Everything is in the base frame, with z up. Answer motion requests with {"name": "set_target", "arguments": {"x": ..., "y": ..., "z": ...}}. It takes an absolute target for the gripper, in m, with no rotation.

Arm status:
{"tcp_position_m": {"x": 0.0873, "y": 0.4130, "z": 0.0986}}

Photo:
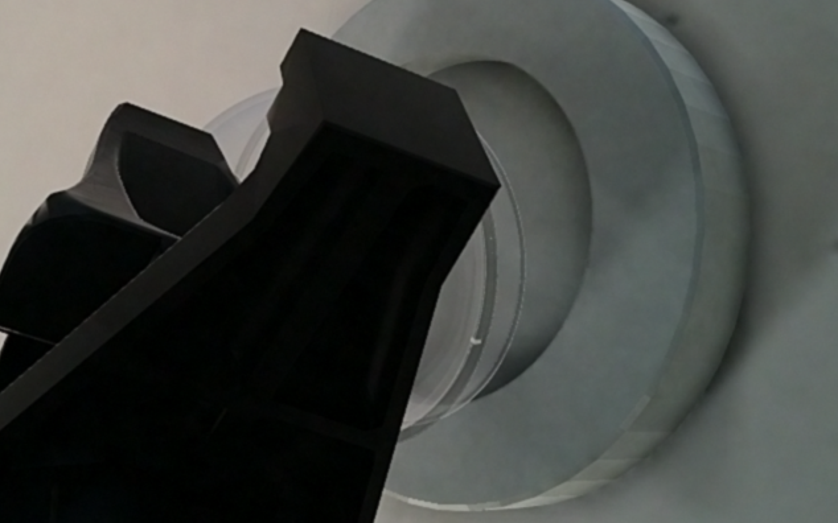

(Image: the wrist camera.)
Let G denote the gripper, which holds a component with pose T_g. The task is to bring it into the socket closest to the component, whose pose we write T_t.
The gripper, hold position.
{"name": "set_target", "arguments": {"x": 0.0873, "y": 0.4130, "z": 0.0986}}
